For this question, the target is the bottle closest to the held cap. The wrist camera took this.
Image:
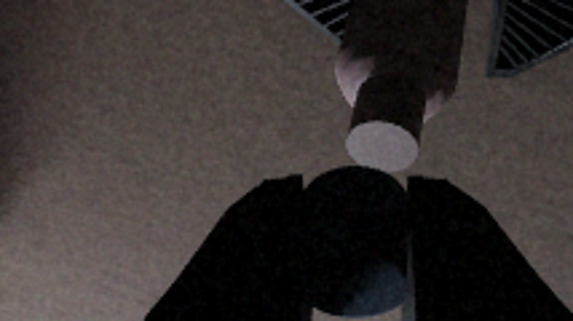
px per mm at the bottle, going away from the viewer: 4.4
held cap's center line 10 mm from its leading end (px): [355, 256]
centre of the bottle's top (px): [381, 147]
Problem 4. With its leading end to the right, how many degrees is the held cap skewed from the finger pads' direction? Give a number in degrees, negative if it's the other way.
+0.1
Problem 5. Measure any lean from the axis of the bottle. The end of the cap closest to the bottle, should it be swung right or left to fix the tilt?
It should be swung right.
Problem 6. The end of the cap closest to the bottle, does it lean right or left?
It leans left.
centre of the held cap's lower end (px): [354, 199]
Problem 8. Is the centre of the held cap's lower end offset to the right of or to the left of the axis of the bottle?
left
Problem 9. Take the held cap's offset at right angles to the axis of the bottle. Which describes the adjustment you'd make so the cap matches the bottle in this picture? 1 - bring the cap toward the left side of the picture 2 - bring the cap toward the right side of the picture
2
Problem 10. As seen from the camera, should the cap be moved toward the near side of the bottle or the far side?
far
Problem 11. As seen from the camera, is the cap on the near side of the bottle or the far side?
near
